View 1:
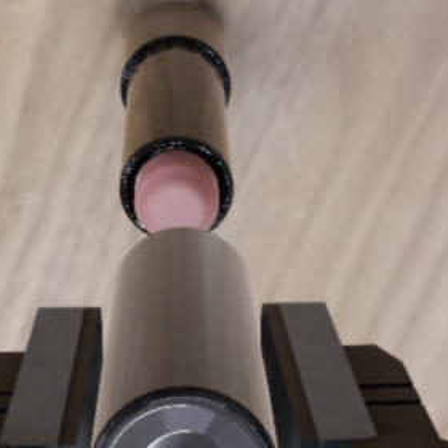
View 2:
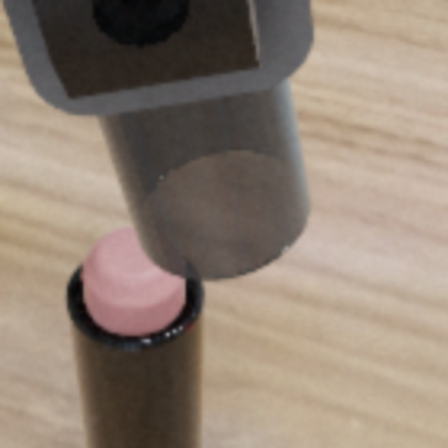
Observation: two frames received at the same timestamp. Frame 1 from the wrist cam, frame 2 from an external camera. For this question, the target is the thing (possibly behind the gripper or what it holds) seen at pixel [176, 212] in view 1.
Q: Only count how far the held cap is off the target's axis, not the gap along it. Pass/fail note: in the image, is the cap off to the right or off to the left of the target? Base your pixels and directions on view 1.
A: Off to the right
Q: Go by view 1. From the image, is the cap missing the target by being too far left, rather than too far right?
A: No
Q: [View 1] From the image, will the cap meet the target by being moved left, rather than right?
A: Yes
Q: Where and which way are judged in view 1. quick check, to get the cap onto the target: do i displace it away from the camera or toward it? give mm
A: toward the camera, 9.7 mm
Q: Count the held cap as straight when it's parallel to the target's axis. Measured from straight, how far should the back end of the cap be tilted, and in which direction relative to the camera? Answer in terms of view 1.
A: 11°, away from the camera
